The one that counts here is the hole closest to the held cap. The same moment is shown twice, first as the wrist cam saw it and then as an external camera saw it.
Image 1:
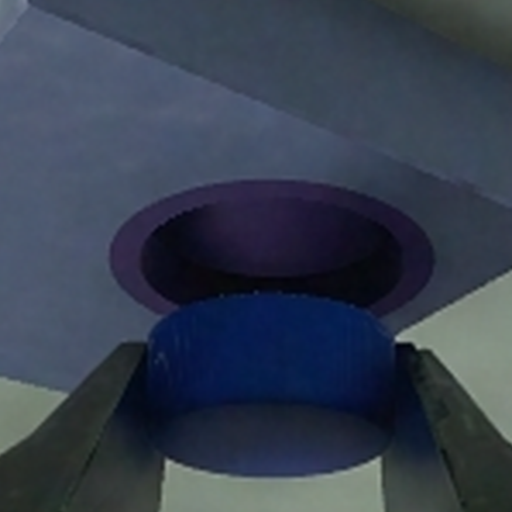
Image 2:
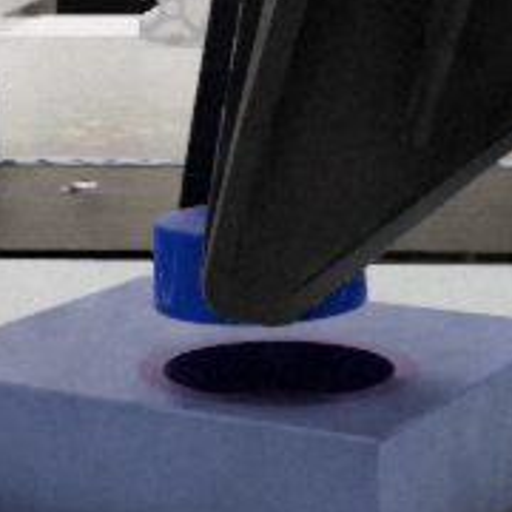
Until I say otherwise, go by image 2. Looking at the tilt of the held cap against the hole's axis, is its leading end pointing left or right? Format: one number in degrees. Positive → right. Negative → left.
2
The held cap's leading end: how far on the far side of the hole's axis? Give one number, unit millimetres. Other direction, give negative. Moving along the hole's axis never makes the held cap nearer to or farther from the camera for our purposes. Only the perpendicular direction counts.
-0.3
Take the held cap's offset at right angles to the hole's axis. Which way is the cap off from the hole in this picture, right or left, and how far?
Left, 2.4 mm
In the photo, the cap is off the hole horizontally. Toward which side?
The left side
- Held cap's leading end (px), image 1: (272, 346)
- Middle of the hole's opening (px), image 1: (273, 267)
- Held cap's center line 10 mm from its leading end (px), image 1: (271, 424)
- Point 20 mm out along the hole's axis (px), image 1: (271, 419)
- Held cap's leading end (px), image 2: (261, 301)
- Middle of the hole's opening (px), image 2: (278, 368)
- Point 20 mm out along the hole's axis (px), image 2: (277, 229)
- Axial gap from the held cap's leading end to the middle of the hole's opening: 9.6 mm
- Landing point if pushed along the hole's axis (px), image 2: (261, 368)
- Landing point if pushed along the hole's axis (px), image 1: (273, 276)
